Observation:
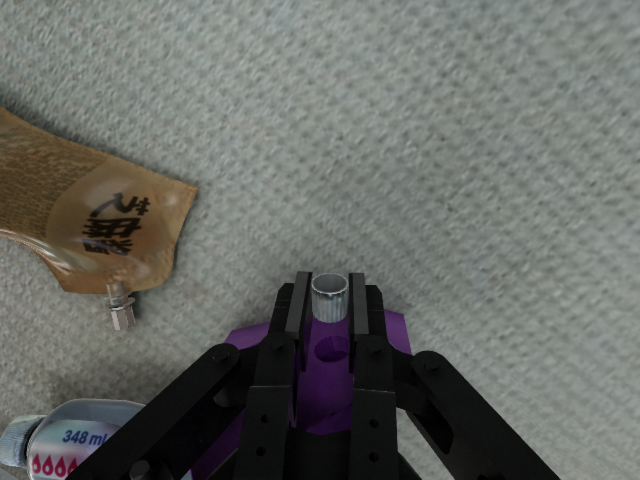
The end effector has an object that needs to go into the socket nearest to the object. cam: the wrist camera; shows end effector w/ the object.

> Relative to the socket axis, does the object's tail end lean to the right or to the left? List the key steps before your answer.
Leading end at (329,312)
10 mm back along its center line: (329,294)
If it were straight, that would be at (325,294)
The difference has a component of 3.9 px to the right
At about 2.35 px/mm, that's 3.9 / 2.35 = 1.7 mm
Its tail end leans asin(1.7 / 10) = 10° that way, so its leading end points to the left
So: right
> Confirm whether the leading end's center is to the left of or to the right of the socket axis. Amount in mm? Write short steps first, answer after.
Leading end at (329,312), socket at (332,348)
Gap along the axis ≈ 16.1 mm
Pushed straight in, it lands at (336,340)
Its miss has a component of 5.1 px to the right
Scale that way ≈ 2.22 px/mm
Offset = 5.1 / 2.22 = 2.3 mm
So: right, 2.3 mm
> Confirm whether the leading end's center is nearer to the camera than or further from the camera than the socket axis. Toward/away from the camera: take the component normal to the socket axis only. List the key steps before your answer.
Leading end at (329,312), socket at (332,348)
Gap along the axis ≈ 16.1 mm
Pushed straight in, it lands at (336,340)
Its miss has a component of 6.6 px further from the camera
Scale that way ≈ 1.52 px/mm
Offset = 6.6 / 1.52 = 4.3 mm
So: further
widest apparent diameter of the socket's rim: 38 px
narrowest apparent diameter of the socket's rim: 26 px
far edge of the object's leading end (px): (327,302)
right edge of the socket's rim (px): (350,344)
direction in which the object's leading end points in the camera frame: [0.02, 0.88, 0.47]
